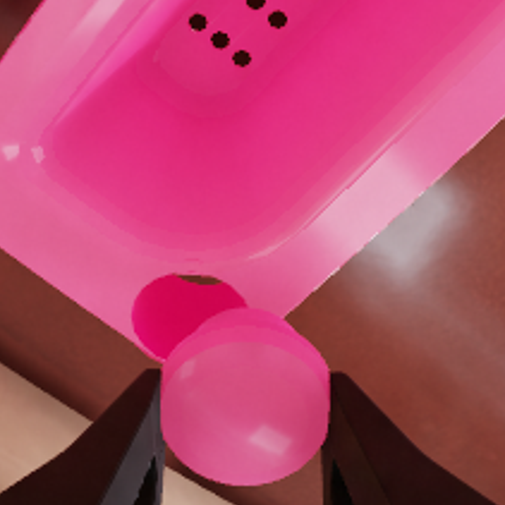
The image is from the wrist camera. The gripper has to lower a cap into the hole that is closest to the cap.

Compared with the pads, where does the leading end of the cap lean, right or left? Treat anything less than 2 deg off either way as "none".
none
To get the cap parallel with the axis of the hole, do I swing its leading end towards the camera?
yes
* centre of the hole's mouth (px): (191, 321)
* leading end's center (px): (245, 362)
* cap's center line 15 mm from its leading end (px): (244, 402)
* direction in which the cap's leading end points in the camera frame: [0.03, -0.27, 0.96]
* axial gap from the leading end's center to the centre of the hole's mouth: 11.6 mm
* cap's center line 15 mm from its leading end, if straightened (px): (242, 418)
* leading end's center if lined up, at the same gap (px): (185, 358)
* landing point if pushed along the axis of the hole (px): (247, 325)
